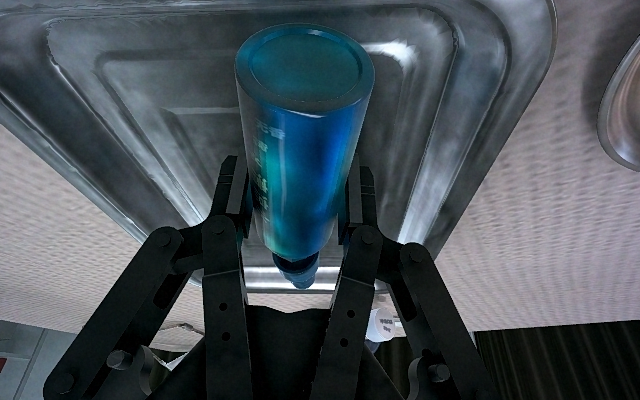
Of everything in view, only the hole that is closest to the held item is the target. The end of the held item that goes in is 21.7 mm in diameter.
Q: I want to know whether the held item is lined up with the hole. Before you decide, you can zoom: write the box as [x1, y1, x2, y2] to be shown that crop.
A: [230, 150, 360, 280]
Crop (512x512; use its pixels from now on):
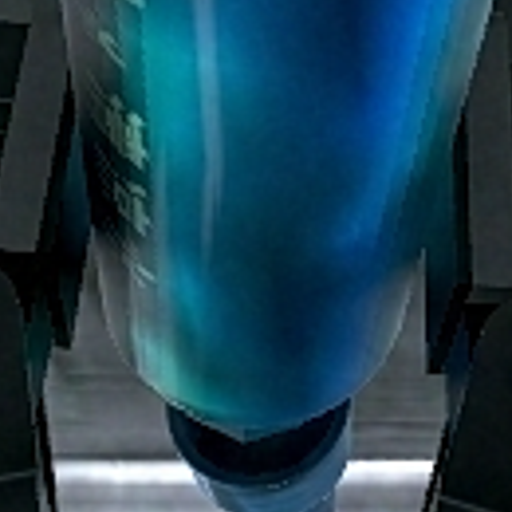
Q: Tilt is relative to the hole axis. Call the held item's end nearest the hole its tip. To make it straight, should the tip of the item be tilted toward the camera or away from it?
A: The tip should be tilted 3° toward the camera.
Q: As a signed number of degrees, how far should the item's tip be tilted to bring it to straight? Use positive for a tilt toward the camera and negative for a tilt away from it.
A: +3°
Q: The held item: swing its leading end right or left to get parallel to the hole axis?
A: right
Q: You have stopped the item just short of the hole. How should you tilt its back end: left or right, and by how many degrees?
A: Left, 8°
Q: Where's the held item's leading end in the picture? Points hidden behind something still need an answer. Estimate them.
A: (249, 368)
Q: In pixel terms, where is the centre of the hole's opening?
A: (257, 399)
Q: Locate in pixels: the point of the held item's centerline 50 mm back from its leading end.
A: (262, 189)
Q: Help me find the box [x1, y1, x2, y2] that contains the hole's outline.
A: [178, 328, 335, 475]
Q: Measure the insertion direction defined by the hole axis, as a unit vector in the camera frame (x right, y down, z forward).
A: [0.06, 0.53, 0.84]
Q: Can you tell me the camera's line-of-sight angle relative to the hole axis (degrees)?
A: 25°
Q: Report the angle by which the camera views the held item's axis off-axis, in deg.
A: 24°
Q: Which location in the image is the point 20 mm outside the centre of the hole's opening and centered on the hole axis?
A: (241, 342)
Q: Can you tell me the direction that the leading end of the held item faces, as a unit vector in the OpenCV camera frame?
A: [-0.09, 0.52, 0.85]
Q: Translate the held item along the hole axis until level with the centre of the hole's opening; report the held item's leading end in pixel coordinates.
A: (259, 400)
